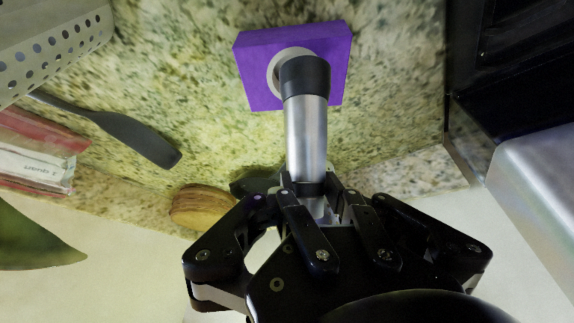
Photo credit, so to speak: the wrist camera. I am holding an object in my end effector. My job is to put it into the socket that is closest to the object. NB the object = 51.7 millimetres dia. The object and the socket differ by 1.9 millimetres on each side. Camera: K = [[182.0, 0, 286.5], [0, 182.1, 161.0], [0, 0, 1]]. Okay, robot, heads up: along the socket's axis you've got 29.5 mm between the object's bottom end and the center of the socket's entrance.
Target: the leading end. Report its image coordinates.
[304, 71]
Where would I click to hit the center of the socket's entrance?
[295, 78]
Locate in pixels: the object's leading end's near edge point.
[303, 54]
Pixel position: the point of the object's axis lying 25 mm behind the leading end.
[305, 95]
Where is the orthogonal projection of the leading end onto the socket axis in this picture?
[295, 92]
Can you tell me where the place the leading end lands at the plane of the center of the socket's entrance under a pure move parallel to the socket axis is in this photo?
[303, 58]
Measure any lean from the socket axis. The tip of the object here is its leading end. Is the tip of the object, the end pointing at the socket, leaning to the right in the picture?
Yes
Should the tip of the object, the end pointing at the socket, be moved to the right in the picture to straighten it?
No
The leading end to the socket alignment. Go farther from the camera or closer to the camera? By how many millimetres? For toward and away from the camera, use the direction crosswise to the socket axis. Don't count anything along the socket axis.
21.6 mm farther
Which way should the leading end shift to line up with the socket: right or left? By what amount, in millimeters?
10.8 mm left
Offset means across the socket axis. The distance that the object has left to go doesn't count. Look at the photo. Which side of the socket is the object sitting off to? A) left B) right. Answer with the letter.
B
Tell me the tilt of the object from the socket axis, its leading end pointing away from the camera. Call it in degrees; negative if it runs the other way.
-32
